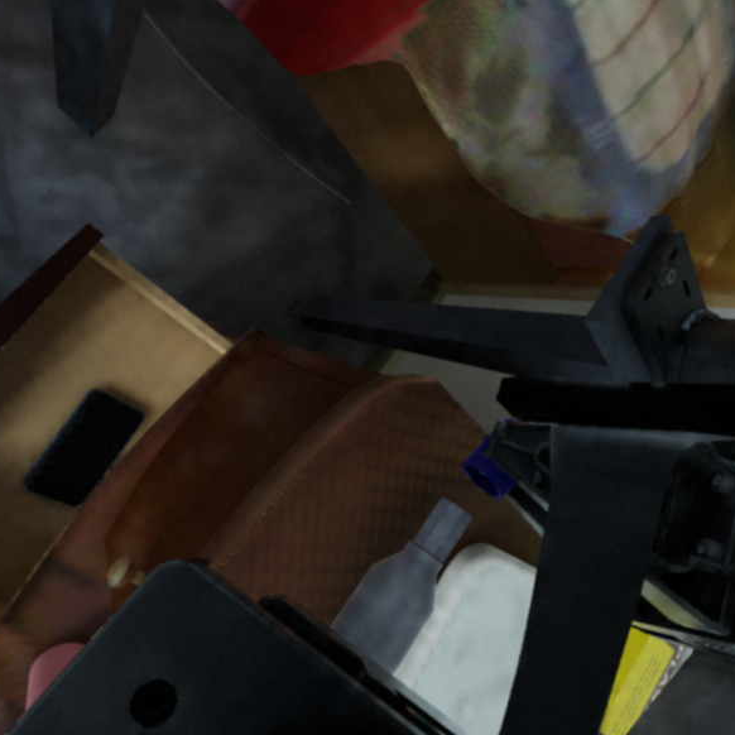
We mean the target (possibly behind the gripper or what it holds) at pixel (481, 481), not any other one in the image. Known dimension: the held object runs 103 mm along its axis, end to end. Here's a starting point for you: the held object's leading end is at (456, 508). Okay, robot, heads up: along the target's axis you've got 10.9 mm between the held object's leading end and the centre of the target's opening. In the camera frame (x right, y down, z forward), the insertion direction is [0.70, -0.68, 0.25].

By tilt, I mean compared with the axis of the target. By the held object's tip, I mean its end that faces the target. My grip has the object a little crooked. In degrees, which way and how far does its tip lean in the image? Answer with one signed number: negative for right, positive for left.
9°
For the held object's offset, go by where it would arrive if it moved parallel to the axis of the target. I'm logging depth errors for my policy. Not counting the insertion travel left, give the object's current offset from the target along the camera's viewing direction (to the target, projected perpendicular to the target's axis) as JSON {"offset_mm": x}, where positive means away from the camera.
{"offset_mm": 10.4}
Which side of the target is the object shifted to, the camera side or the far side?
The far side, 10.4 mm.
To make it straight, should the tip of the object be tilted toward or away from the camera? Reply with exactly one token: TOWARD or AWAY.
AWAY
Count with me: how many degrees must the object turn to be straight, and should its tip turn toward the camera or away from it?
3 degrees, away from the camera.
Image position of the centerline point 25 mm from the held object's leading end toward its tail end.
(417, 568)
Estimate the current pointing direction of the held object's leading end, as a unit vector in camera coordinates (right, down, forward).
[0.57, -0.79, 0.23]
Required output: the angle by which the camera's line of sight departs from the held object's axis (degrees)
82
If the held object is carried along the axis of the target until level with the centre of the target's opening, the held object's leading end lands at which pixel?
(476, 486)
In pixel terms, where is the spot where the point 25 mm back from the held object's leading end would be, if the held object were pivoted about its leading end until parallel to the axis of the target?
(408, 560)
